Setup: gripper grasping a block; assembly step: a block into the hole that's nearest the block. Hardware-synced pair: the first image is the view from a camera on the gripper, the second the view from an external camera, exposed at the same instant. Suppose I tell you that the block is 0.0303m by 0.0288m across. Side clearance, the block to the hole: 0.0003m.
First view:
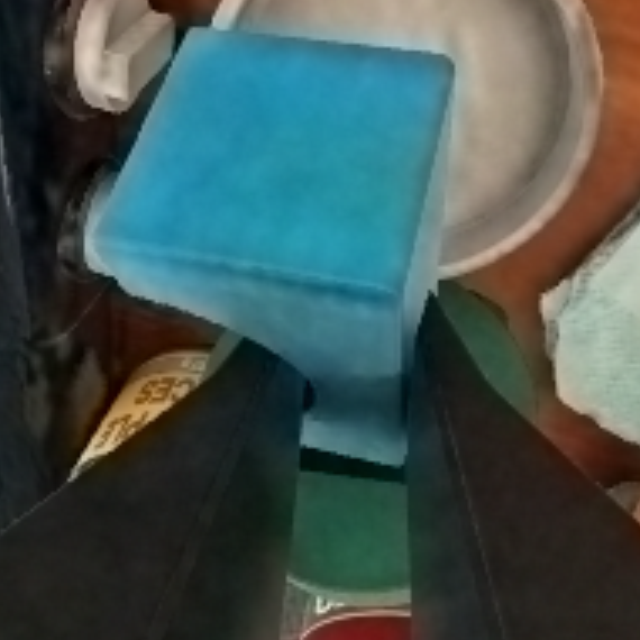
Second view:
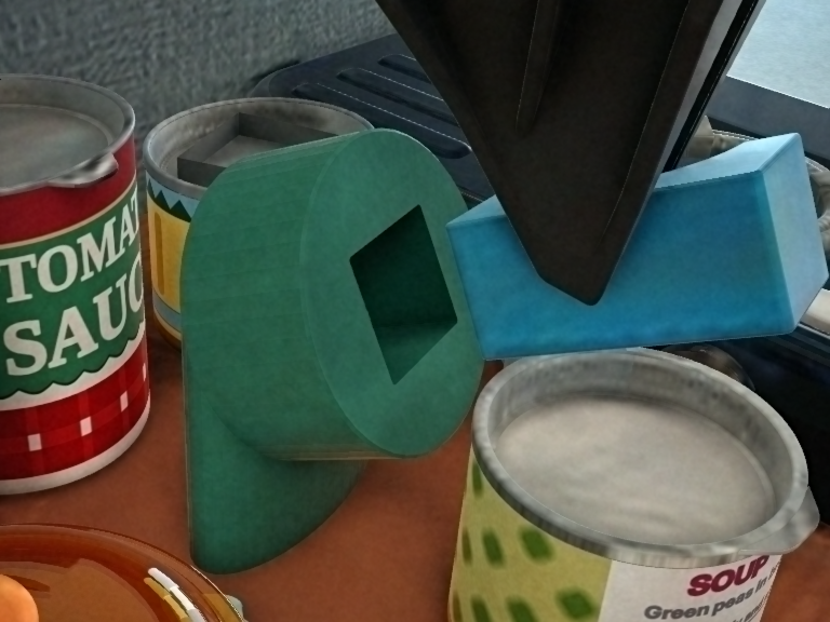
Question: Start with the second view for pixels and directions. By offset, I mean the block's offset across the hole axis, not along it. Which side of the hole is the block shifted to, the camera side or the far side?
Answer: The far side, 2 mm.
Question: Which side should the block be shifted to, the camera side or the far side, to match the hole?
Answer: The camera side, 2 mm.
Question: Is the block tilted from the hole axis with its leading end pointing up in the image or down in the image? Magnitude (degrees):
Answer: Down, 0.9°
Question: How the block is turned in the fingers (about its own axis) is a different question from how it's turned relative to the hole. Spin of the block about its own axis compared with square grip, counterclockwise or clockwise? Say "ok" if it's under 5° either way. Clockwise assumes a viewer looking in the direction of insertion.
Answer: Clockwise
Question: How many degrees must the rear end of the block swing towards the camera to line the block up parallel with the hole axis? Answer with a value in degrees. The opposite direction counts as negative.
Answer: -0.9
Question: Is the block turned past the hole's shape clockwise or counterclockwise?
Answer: clockwise
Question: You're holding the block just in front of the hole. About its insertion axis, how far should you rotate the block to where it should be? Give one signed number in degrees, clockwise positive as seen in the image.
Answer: -5.3°
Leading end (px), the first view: [336, 371]
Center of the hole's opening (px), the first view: [361, 405]
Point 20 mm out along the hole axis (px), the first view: [354, 368]
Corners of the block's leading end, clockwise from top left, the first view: [278, 287], [434, 316], [403, 469], [232, 430]
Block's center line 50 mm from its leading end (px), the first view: [296, 213]
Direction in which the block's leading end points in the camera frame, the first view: [0.09, 0.45, 0.89]
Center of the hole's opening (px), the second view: [407, 292]
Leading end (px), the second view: [494, 270]
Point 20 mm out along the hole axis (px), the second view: [487, 283]
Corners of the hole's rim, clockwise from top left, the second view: [348, 258], [419, 203], [458, 321], [393, 386]
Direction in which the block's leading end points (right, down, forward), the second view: [-0.82, 0.10, 0.56]
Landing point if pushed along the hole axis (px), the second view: [412, 280]
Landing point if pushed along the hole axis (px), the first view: [346, 410]
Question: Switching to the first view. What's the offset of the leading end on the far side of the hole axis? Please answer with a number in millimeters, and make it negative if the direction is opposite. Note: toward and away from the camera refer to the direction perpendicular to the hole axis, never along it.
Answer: 0
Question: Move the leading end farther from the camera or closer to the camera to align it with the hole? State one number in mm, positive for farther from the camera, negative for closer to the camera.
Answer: 0
